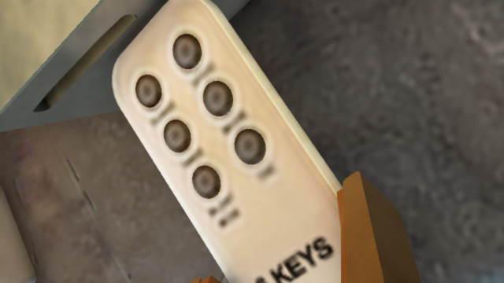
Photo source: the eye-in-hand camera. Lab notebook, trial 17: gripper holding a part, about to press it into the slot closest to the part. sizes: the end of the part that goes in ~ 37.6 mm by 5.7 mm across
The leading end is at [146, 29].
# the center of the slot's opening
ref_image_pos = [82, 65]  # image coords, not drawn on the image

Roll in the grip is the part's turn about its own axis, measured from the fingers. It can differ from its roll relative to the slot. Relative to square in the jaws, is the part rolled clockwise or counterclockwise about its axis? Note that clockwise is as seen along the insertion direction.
Counterclockwise

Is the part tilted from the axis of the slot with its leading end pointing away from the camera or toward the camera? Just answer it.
Away

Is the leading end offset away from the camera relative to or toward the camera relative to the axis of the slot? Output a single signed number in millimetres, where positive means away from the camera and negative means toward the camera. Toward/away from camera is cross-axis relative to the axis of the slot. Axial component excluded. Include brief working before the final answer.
Leading end at [146, 29], slot at [82, 65]
Gap along the axis ≈ 2.6 mm
Pushed straight in, it lands at [140, 20]
Its miss has a component of 6.9 px toward the camera
Scale that way ≈ 1.6 px/mm
Offset = 6.9 / 1.6 = 4.3 mm
=> -4.3

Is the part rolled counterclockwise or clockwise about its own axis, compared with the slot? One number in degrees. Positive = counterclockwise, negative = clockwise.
6

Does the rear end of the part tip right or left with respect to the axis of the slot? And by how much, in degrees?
Left, 1 degree

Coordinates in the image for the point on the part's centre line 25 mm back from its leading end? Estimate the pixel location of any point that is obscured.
[202, 113]

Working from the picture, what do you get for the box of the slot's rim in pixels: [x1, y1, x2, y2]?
[33, 14, 136, 112]

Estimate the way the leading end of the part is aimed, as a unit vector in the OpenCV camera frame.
[-0.55, -0.82, 0.16]

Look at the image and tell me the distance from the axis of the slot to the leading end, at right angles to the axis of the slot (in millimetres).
18.3 mm
